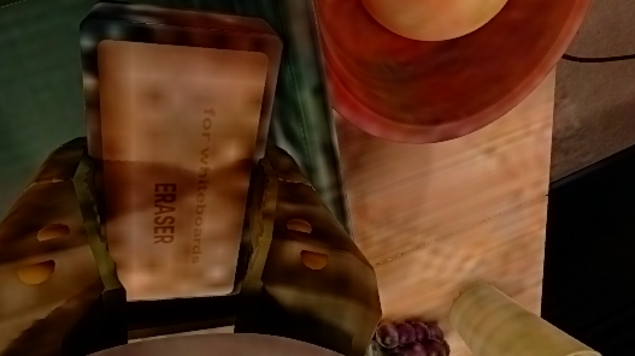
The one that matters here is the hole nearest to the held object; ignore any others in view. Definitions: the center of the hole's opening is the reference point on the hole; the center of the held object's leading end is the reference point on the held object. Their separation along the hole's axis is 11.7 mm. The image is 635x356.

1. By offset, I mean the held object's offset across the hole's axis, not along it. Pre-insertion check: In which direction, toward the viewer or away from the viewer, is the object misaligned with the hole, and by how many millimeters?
Toward the viewer, 2 mm
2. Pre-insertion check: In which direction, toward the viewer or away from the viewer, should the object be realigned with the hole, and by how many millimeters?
Away from the viewer, 2 mm
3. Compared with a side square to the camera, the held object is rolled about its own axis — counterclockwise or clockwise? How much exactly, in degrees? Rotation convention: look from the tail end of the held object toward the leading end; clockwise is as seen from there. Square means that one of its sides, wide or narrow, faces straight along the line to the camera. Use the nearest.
counterclockwise, 3°
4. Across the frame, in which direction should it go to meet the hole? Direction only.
right
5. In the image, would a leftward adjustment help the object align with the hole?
No
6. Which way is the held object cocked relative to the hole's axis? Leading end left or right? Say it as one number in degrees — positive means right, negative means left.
+1
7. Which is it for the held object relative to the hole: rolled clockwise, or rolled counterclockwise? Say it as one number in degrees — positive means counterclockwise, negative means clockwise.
-3
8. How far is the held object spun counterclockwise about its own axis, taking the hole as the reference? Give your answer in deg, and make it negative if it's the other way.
-3
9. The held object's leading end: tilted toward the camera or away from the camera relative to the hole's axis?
toward
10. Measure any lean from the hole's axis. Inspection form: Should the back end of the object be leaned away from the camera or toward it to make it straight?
The back end should be leaned 8° toward the camera.
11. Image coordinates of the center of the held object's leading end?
(172, 274)
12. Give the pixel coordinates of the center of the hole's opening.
(180, 284)
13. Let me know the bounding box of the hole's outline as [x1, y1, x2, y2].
[106, 250, 251, 327]
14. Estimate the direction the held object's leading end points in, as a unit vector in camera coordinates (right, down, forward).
[-0.14, 0.87, 0.47]
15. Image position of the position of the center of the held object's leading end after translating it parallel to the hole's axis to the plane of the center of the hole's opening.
(171, 288)
